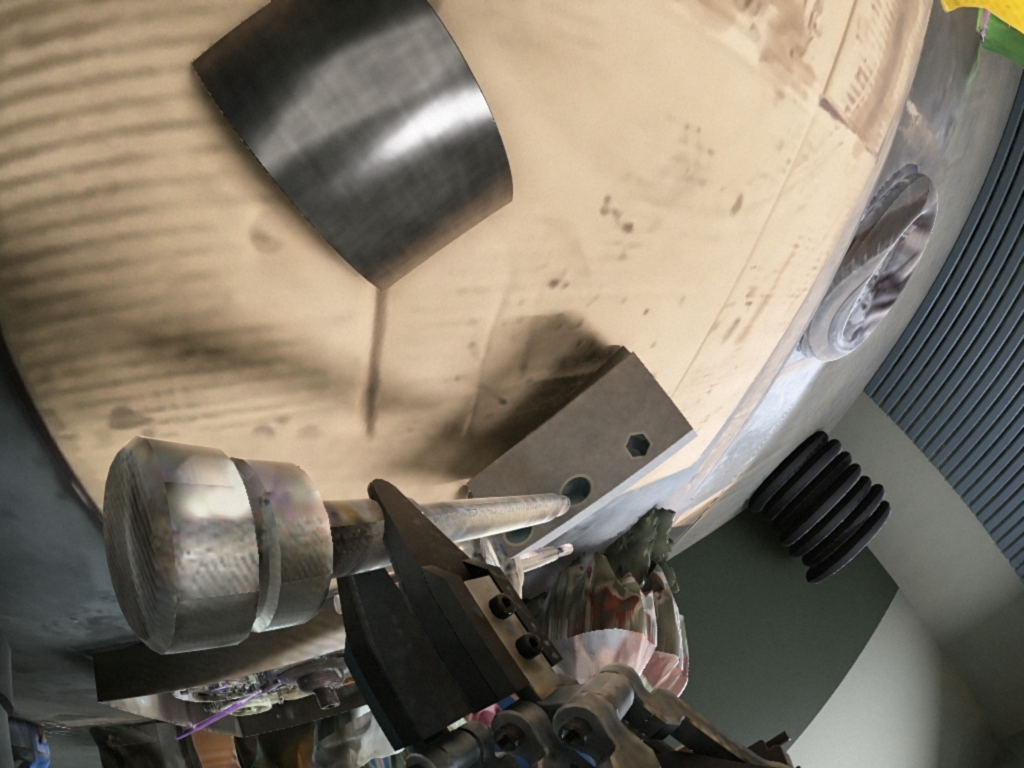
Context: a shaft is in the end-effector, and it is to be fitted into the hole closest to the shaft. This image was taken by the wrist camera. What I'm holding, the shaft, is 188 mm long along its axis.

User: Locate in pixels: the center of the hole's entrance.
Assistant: [576, 490]

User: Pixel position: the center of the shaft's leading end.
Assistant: [559, 505]

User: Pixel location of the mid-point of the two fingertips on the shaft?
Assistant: [357, 500]

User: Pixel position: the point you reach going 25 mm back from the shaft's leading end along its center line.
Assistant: [538, 509]

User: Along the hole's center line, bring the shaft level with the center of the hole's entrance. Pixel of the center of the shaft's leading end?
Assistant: [569, 503]

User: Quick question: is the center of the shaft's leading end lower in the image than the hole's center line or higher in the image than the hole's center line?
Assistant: Lower

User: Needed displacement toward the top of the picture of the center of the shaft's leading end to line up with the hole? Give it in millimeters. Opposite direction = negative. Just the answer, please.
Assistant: 6.1

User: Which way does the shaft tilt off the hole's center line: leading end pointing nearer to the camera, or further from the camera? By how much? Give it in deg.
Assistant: 1 deg nearer

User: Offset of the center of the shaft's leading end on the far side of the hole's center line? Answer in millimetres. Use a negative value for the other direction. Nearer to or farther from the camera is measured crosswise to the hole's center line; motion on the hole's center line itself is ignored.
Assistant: 4.7

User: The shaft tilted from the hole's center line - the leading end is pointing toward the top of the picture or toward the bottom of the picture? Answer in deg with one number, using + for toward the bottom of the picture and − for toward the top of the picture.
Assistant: 0
